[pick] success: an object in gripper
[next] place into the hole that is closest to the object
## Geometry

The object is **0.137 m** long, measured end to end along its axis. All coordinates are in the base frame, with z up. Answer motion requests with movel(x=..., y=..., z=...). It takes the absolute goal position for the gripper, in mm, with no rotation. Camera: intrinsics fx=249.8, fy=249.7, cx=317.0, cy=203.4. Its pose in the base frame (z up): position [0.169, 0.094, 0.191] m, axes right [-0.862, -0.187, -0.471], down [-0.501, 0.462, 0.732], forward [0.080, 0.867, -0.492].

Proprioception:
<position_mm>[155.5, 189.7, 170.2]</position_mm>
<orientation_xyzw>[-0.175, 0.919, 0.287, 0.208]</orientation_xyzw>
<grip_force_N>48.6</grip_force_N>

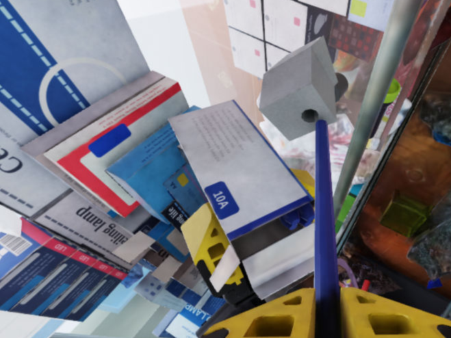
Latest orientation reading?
[-0.175, 0.919, 0.287, 0.208]

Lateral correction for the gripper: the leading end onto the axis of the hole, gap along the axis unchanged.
movel(x=162.2, y=187.9, z=174.0)
